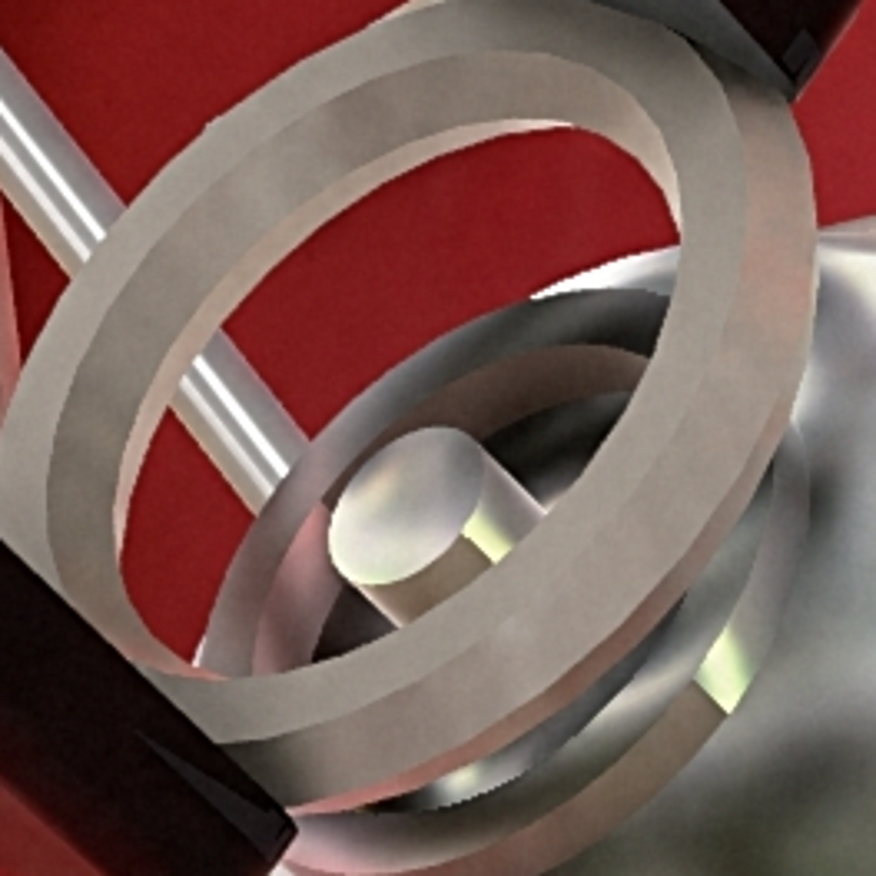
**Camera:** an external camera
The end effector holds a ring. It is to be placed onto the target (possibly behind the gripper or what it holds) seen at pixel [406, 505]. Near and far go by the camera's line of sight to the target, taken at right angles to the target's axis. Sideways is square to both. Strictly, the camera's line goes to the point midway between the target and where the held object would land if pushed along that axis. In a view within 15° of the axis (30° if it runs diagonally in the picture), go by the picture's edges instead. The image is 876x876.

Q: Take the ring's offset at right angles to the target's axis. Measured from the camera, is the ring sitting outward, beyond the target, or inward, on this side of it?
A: Inward
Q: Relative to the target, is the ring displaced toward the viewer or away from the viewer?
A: Toward the viewer
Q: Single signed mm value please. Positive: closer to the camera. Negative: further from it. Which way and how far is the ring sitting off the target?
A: 2.6
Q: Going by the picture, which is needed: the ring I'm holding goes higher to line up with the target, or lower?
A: lower
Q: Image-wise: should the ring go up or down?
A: Down
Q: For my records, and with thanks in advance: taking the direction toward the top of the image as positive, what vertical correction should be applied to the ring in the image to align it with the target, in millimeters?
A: -2.9 mm
